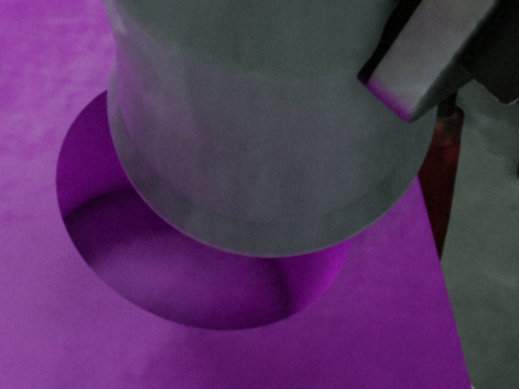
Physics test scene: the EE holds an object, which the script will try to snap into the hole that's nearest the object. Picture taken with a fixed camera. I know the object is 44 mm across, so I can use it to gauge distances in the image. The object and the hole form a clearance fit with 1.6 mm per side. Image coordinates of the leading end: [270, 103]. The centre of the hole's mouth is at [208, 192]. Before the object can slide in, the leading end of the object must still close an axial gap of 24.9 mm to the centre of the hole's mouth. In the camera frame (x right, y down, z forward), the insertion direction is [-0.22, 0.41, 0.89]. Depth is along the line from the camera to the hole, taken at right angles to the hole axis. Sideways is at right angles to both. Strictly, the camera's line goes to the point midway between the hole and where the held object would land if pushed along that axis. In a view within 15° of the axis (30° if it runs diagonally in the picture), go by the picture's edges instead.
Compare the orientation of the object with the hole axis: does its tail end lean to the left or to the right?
Left
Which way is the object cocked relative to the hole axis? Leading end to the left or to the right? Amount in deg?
Right, 9°
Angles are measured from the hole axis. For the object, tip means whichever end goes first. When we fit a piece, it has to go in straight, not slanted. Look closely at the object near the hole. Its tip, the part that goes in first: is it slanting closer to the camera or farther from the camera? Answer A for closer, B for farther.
B
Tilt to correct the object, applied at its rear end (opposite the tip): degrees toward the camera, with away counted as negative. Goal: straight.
-19°
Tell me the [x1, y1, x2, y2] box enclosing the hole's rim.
[57, 68, 353, 330]
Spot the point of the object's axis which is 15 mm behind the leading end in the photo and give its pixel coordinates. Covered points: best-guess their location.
[273, 54]
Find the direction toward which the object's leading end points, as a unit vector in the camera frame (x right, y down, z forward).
[0.05, 0.18, 0.98]
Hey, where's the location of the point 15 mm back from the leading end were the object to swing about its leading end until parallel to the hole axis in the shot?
[304, 29]
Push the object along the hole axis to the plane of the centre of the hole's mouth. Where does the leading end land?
[225, 201]
